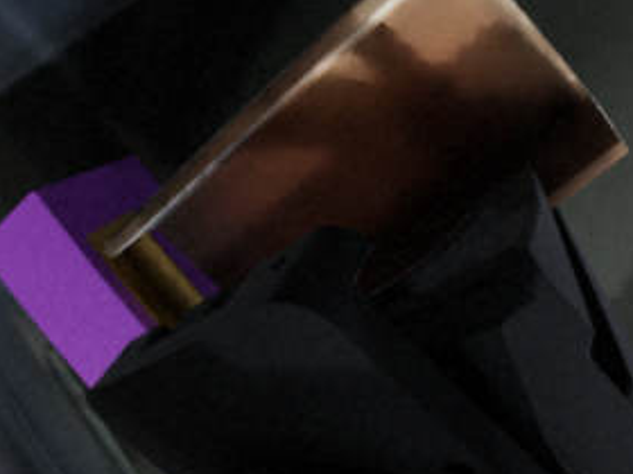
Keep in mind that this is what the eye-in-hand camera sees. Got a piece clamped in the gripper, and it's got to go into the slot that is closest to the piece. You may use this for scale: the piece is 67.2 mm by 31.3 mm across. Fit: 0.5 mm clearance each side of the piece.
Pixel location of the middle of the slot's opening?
(185, 313)
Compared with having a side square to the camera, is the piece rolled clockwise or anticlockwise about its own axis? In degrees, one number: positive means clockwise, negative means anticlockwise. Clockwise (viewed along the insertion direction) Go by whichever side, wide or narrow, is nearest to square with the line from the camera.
-13
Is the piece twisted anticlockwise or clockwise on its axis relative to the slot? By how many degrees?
8° anticlockwise
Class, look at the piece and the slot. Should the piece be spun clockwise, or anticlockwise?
clockwise
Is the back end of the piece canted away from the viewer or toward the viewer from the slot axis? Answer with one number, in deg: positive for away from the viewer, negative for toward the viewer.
-12
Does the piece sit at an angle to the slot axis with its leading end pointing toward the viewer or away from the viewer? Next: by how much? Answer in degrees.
12° away
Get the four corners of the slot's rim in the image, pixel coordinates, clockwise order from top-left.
(97, 246), (137, 221), (262, 369), (241, 413)
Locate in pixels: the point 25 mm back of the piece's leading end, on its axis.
(253, 259)
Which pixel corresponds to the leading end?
(200, 300)
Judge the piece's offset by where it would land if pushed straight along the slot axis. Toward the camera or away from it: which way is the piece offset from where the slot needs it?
Toward
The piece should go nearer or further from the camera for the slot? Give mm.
Further, 5.2 mm.
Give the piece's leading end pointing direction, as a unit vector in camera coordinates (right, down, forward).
[-0.68, 0.59, 0.43]
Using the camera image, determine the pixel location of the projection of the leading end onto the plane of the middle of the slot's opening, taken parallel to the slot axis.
(178, 317)
